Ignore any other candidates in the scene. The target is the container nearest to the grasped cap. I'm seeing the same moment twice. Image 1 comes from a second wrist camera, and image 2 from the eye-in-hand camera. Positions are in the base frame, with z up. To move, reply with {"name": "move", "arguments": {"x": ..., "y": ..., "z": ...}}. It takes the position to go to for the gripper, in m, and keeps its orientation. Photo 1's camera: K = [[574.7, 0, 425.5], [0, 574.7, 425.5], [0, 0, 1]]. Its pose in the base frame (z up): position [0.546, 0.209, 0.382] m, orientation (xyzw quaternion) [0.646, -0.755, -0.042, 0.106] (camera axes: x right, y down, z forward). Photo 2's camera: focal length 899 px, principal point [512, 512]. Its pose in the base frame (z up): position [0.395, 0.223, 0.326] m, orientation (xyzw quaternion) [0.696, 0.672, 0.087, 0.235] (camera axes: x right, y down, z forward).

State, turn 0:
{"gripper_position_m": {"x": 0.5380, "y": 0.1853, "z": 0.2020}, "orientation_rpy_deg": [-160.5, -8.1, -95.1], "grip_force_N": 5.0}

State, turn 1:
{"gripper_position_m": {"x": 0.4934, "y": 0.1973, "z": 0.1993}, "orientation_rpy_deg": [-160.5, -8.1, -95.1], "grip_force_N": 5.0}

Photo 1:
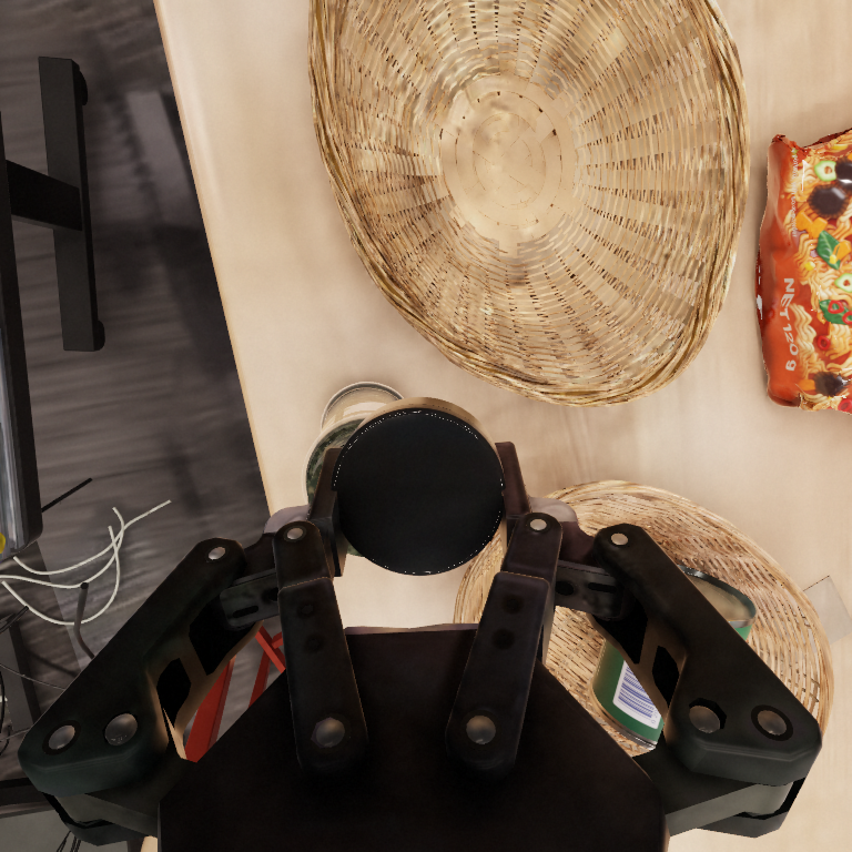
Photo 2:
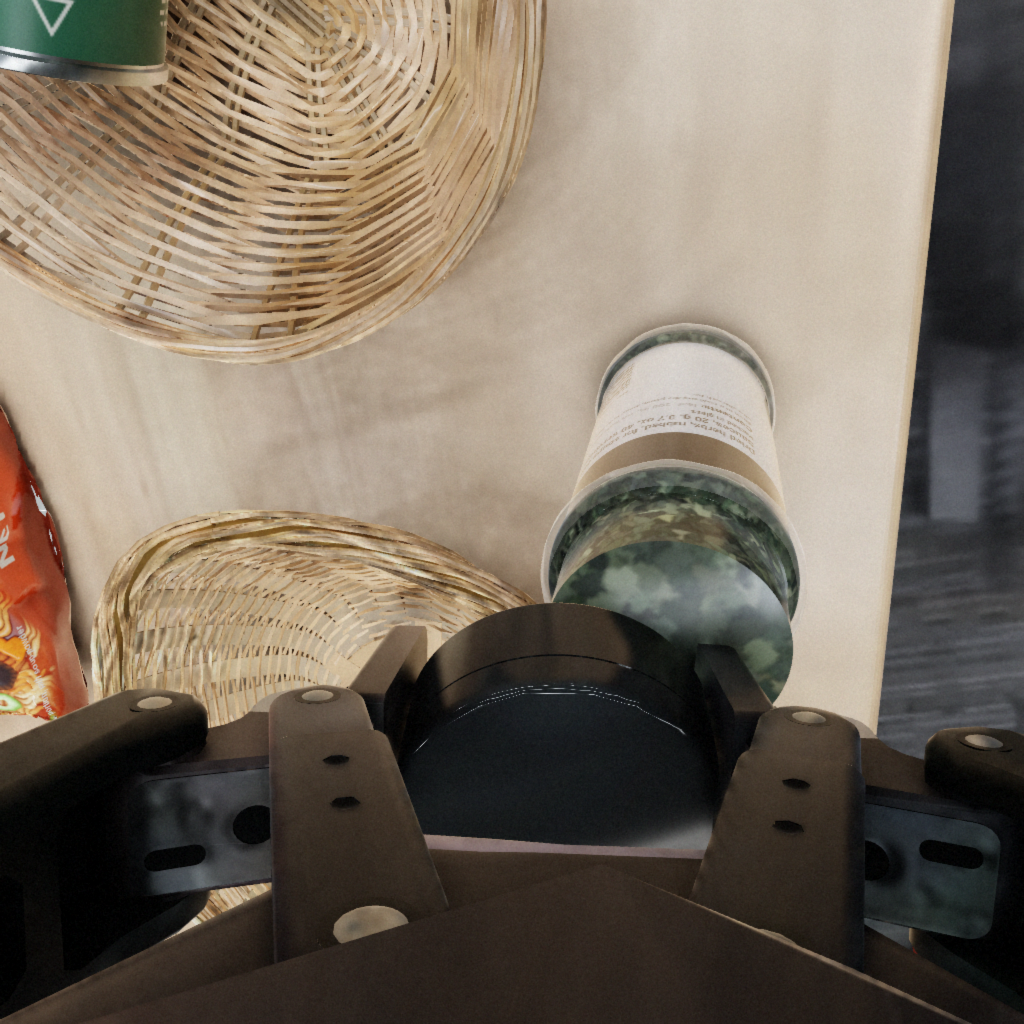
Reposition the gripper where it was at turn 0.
{"name": "move", "arguments": {"x": 0.5380, "y": 0.1853, "z": 0.2020}}
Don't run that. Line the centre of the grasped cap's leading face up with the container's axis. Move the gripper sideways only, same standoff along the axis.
{"name": "move", "arguments": {"x": 0.4847, "y": 0.2145, "z": 0.1993}}
